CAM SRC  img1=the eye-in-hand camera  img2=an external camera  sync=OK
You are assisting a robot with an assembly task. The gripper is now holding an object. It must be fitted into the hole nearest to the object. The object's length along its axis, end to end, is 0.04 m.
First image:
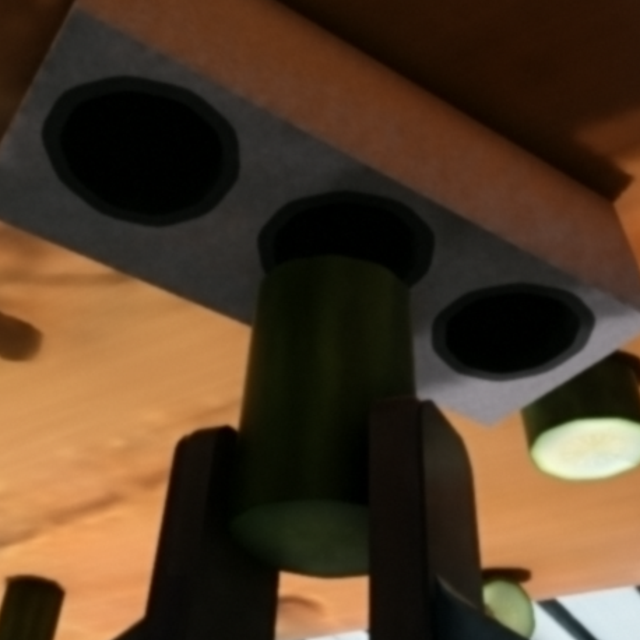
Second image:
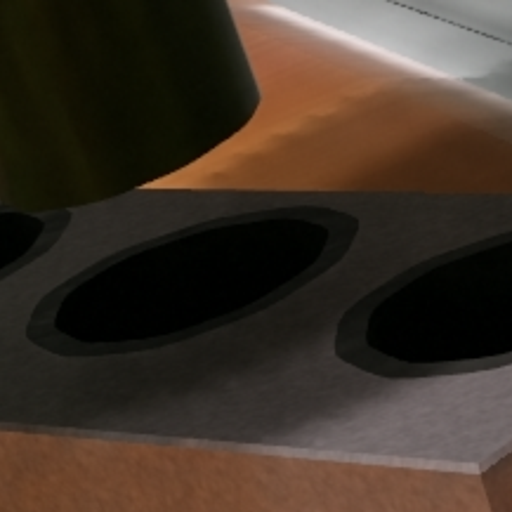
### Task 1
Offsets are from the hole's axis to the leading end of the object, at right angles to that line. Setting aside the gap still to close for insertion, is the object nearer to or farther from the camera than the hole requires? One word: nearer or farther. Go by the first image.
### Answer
nearer
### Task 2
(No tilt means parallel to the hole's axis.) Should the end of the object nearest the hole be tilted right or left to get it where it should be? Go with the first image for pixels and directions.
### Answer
left
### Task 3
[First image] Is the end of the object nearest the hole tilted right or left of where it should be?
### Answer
right
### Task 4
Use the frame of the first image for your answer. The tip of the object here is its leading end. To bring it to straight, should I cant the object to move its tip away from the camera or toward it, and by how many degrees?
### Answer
Tip away from the camera, 2°
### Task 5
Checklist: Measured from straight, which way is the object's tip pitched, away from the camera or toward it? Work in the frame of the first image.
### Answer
The tip is pitched 2° toward the camera.
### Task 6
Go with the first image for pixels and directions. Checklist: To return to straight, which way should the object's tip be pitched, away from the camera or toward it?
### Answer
The tip should be pitched 2° away from the camera.
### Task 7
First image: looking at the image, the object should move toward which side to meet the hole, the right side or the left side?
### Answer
the right side
